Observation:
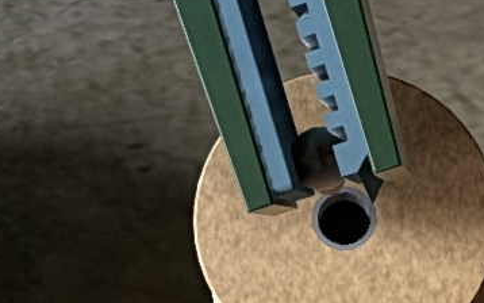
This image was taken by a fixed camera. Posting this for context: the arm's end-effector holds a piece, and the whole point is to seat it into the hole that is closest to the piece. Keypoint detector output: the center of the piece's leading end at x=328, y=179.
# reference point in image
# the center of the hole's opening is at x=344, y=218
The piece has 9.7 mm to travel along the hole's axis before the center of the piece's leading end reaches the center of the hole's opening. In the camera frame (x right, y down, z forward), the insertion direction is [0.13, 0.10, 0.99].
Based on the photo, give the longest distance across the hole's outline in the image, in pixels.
54 px
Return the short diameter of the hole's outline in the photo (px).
52 px
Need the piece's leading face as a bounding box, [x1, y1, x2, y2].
[311, 163, 345, 196]
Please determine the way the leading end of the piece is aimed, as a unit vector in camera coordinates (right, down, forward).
[0.18, 0.17, 0.97]
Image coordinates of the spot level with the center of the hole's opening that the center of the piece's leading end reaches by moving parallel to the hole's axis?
x=330, y=188
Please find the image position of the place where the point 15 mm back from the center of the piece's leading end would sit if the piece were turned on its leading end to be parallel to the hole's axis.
x=326, y=164
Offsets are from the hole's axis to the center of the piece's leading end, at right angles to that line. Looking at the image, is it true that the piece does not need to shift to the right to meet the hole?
No
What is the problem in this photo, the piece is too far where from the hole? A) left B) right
A
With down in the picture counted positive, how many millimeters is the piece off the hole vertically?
-4.3 mm
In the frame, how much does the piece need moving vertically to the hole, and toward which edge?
4.3 mm, toward the bottom edge
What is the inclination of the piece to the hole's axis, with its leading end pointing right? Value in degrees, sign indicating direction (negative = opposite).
3
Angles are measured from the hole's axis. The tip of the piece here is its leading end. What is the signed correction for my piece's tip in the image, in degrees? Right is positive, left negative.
-3°
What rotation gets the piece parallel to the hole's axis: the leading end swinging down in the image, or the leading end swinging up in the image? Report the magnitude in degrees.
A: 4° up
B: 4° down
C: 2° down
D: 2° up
A
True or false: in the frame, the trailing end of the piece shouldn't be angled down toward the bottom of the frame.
False
